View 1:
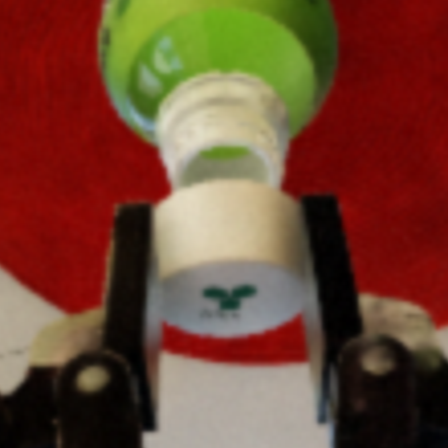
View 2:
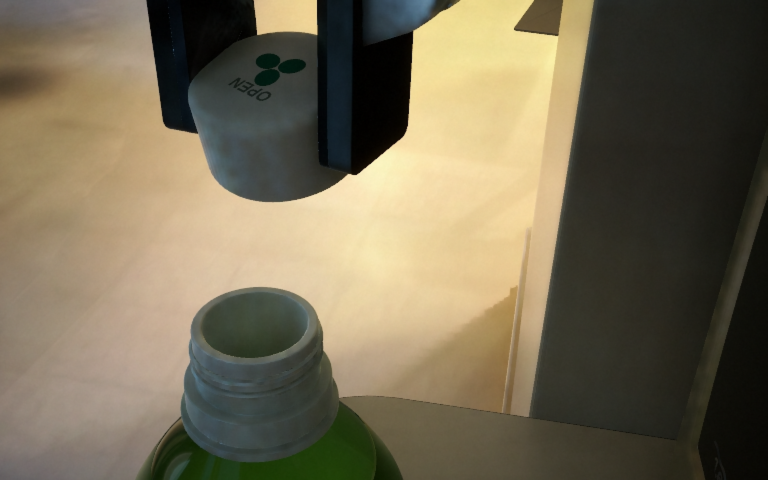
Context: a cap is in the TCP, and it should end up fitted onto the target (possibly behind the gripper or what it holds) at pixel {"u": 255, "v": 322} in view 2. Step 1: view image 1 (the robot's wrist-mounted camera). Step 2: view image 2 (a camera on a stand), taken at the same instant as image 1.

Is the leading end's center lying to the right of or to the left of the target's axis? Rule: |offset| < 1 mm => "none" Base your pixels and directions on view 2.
Right

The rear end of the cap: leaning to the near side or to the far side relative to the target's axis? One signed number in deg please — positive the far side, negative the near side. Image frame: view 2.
-13

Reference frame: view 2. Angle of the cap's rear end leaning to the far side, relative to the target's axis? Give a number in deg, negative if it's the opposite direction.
-13

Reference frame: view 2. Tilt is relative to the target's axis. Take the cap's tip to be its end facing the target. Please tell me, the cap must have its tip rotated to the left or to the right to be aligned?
To the left.

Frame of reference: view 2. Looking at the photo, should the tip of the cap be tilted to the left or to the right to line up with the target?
To the left.

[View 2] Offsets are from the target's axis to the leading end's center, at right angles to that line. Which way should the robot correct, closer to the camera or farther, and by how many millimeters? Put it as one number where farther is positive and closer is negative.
-12.3 mm
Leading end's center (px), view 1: [226, 222]
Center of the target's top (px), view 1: [226, 182]
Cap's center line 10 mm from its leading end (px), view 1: [228, 267]
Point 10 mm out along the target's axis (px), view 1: [228, 210]
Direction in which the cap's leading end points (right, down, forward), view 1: [0.00, -0.77, 0.64]
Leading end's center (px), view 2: [287, 150]
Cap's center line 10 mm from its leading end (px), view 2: [277, 108]
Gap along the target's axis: 30.9 mm
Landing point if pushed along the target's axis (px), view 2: [293, 283]
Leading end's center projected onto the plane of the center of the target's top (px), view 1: [221, 129]

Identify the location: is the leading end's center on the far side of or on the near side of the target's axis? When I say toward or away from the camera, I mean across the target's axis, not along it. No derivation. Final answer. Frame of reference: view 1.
Near side

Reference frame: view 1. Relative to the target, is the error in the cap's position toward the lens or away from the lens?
Toward the lens
